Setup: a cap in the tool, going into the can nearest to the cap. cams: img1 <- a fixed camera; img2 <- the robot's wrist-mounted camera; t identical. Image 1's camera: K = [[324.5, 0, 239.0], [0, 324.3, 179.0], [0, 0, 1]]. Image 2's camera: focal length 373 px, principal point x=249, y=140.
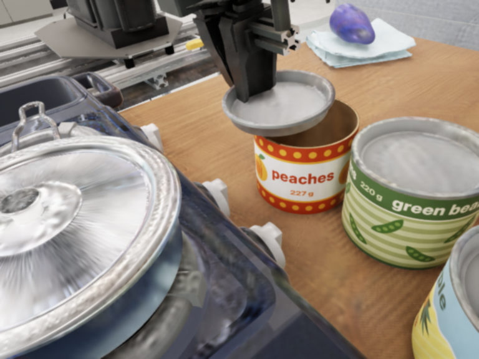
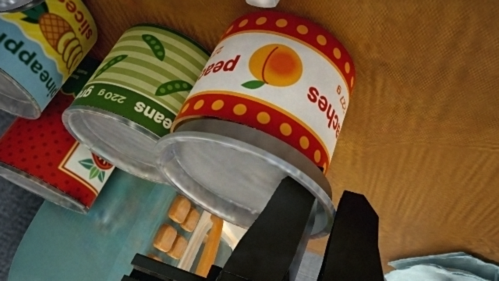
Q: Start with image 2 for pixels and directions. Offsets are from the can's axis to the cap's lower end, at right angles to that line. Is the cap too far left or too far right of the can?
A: right

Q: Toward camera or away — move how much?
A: 16.4 mm away from the camera.

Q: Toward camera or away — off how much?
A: 16.4 mm toward the camera.

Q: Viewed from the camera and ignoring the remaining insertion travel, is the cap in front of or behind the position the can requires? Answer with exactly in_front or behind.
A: in_front

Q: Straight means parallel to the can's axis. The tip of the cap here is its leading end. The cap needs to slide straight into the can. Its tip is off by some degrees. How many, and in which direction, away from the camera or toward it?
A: 3.4 degrees, away from the camera.

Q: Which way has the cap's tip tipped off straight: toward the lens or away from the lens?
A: Away from the lens, by 3.4°.
